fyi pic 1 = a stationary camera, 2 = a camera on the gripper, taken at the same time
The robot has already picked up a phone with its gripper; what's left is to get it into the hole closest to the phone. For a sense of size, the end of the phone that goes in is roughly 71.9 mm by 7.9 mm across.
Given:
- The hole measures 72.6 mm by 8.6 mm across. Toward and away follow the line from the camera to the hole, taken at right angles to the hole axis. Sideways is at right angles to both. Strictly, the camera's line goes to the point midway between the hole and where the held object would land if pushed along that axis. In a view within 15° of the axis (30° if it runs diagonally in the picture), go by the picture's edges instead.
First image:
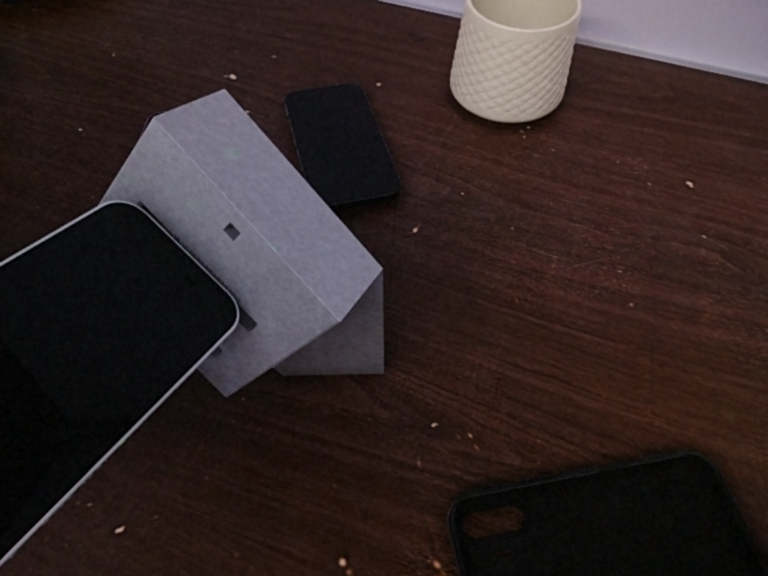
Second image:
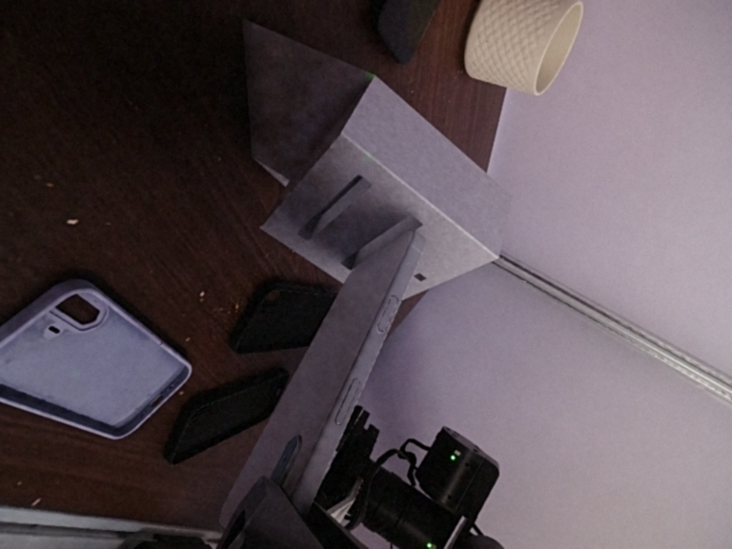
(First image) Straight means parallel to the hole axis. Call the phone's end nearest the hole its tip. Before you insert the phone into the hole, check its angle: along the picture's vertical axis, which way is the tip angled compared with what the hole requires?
Up
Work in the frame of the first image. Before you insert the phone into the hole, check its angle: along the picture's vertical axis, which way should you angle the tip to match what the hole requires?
Down
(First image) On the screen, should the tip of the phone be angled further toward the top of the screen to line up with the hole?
No
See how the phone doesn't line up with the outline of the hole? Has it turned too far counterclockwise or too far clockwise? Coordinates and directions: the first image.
counterclockwise
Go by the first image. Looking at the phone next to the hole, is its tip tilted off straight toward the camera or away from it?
Its tip is tilted off toward the camera.
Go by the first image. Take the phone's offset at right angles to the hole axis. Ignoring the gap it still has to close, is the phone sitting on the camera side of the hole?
Yes
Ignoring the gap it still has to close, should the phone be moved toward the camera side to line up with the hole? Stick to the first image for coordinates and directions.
No
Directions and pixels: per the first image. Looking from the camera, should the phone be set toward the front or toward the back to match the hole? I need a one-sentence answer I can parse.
It should be set toward the back.
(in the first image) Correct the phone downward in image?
Yes
